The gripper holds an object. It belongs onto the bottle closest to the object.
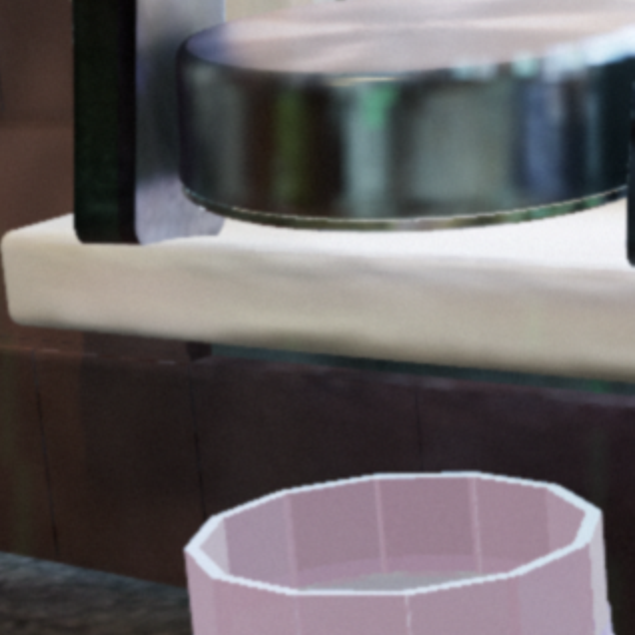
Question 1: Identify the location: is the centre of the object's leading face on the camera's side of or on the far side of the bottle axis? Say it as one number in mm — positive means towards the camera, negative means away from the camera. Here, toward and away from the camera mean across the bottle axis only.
-8
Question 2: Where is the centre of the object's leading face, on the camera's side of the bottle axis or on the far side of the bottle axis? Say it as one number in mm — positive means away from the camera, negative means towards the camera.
8
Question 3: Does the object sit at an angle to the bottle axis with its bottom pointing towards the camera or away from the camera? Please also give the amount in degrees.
4 degrees away
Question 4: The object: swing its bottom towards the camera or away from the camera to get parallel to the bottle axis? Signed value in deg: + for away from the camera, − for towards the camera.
-4
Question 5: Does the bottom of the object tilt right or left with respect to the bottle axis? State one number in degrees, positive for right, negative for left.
-3
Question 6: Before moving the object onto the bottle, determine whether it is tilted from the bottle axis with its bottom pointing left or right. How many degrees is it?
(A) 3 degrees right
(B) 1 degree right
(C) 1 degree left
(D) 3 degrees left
D
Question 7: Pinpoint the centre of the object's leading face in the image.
(419, 175)
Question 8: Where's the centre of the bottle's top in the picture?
(390, 529)
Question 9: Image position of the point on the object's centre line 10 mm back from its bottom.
(417, 69)
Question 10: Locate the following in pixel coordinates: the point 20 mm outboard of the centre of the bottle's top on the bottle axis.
(372, 324)
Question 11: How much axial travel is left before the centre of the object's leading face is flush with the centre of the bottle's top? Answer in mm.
32 mm
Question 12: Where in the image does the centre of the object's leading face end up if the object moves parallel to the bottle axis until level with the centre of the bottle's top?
(446, 501)
